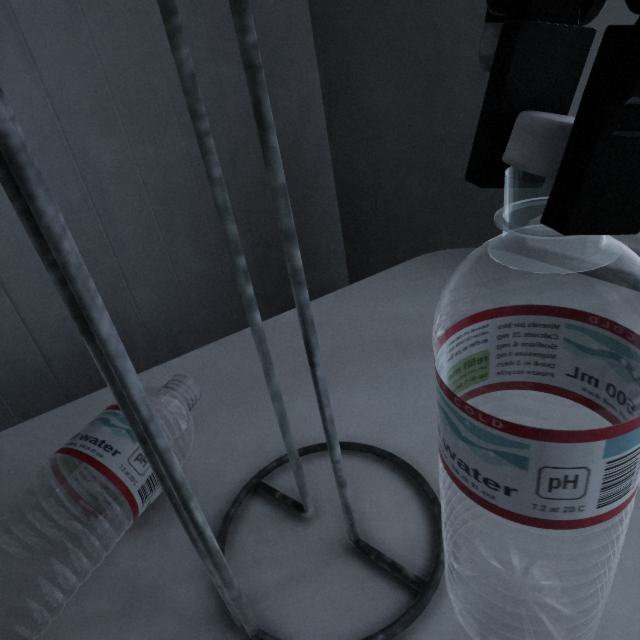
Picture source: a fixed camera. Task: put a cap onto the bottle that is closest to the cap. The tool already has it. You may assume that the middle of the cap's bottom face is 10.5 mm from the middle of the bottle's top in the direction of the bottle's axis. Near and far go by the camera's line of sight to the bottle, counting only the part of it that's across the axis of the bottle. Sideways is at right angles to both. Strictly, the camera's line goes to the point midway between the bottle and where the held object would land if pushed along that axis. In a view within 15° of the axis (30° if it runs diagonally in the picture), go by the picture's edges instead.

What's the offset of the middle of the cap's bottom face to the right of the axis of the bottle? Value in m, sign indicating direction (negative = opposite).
+0.0004

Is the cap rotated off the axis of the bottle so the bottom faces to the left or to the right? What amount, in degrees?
left, 16°

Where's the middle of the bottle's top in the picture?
(553, 213)

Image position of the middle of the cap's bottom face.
(560, 171)

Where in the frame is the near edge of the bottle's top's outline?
(551, 234)

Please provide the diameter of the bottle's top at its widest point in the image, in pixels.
124 px

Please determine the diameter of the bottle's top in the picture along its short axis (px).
38 px

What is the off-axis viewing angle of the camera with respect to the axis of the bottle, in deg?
70°

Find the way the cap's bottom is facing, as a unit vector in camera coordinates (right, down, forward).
[-0.14, 0.84, 0.52]

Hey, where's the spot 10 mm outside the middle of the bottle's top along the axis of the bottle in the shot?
(557, 173)

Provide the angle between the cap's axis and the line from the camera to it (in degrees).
82°

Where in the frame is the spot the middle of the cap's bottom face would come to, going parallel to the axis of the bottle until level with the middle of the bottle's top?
(555, 213)

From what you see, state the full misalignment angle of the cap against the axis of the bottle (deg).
18°
